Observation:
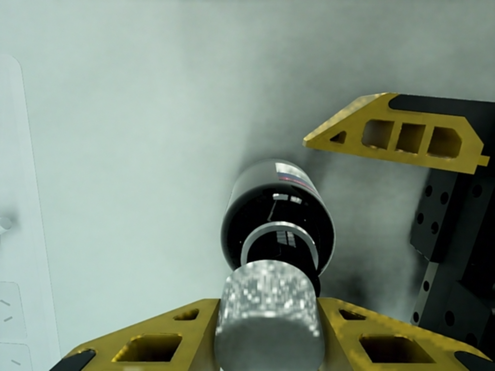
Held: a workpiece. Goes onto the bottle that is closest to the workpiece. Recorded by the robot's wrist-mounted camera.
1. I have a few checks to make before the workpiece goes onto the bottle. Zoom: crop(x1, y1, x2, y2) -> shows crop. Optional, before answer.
crop(140, 161, 350, 371)
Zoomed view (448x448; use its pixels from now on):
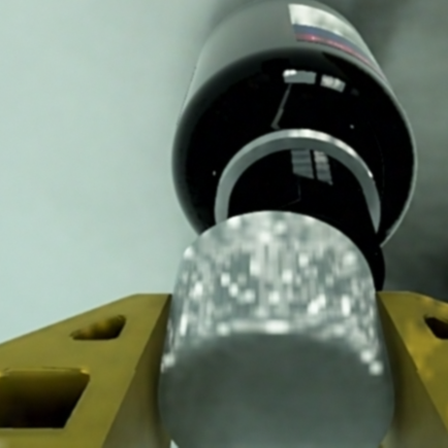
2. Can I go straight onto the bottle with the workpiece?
Not yet. Tilt the workpiece's rear end 9° toward the viewer, pivoting on its leading end. Move the workpiece 4 mm to the right. Then slide it straight on.
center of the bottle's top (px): x=303, y=273
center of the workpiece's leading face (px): x=272, y=291
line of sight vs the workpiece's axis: 43°
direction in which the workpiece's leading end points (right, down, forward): [0.04, -0.41, 0.91]
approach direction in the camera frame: [0.05, -0.25, 0.97]
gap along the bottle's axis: 4 mm
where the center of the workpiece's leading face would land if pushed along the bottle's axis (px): x=272, y=276
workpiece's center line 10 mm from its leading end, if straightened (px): x=274, y=338
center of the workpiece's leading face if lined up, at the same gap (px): x=304, y=287
